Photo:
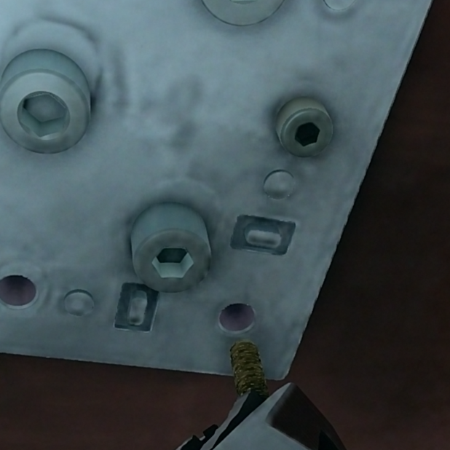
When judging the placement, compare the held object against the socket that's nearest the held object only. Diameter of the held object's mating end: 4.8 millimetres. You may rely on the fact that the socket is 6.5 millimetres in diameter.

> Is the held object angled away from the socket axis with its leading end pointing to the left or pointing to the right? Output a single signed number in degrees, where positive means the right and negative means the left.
0
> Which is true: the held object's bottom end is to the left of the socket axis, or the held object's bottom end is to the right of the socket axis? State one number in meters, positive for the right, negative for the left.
-0.0001
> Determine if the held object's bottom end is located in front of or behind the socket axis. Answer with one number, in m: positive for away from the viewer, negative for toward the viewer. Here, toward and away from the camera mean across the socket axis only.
-0.0040
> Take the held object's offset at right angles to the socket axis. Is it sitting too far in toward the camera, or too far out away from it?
Too far in toward the camera
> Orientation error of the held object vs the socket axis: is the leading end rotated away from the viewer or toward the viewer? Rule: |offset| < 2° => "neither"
neither
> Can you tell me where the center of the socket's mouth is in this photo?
(237, 318)
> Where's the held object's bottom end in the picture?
(243, 347)
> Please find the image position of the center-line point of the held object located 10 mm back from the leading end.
(251, 386)
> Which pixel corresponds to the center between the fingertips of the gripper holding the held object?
(264, 438)
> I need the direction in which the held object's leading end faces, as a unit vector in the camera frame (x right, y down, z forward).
[-0.15, -0.63, 0.76]
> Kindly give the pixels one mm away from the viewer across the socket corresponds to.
4.2
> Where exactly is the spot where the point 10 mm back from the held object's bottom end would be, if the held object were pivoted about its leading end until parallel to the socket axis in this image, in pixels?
(252, 387)
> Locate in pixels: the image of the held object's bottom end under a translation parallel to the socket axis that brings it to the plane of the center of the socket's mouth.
(232, 302)
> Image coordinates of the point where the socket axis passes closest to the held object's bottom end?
(247, 364)
